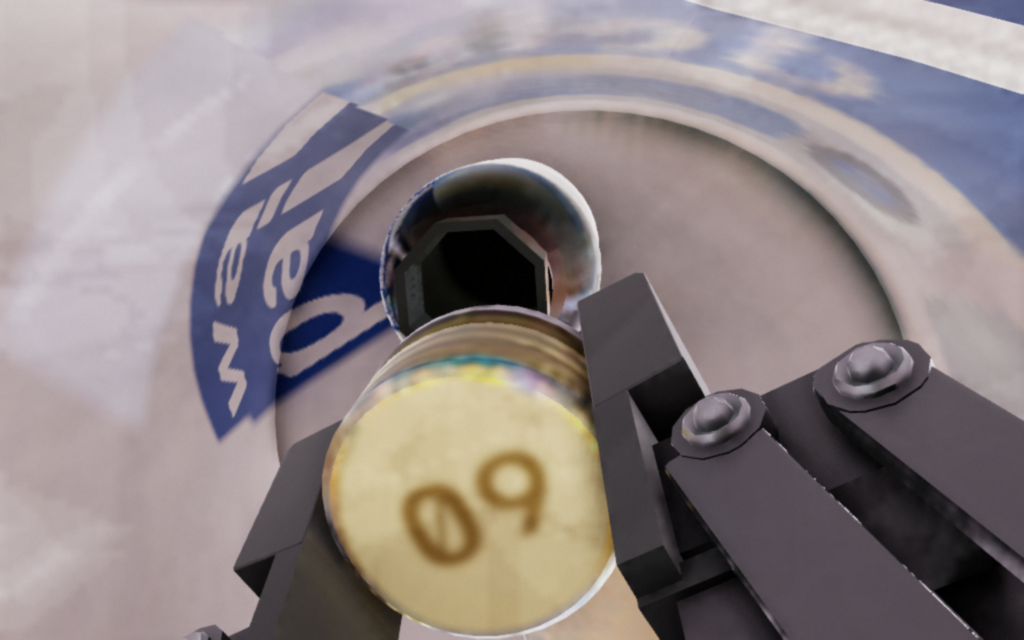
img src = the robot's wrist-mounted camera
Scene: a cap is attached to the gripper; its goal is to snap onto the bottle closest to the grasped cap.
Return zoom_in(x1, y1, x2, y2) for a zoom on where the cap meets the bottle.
zoom_in(340, 130, 800, 590)
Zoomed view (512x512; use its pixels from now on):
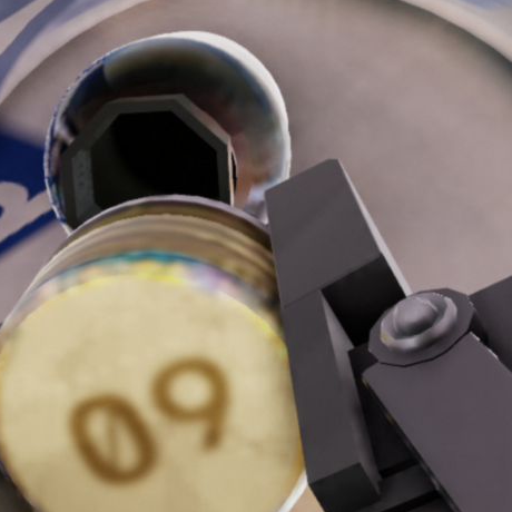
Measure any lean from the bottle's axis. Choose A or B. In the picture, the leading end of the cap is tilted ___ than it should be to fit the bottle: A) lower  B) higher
B
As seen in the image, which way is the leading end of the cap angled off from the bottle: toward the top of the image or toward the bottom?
top
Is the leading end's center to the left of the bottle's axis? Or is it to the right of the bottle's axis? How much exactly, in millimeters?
6.3 mm right
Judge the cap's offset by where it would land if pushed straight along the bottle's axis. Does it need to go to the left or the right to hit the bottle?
left
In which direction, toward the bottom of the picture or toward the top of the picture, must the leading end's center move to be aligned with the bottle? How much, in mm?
9.4 mm up
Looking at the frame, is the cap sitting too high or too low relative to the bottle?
Too low
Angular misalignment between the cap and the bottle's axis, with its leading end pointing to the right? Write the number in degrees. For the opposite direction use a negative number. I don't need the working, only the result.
1
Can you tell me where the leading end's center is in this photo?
(175, 331)
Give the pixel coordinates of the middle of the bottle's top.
(146, 185)
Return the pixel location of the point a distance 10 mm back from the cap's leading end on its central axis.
(162, 378)
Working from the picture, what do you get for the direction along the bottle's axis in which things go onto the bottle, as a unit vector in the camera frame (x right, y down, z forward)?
[0.07, -0.17, 0.98]
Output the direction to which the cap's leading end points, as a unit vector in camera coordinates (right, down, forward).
[0.09, -0.28, 0.95]
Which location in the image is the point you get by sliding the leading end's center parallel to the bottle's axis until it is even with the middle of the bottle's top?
(196, 258)
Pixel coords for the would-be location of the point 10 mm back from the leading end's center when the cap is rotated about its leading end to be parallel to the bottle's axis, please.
(165, 366)
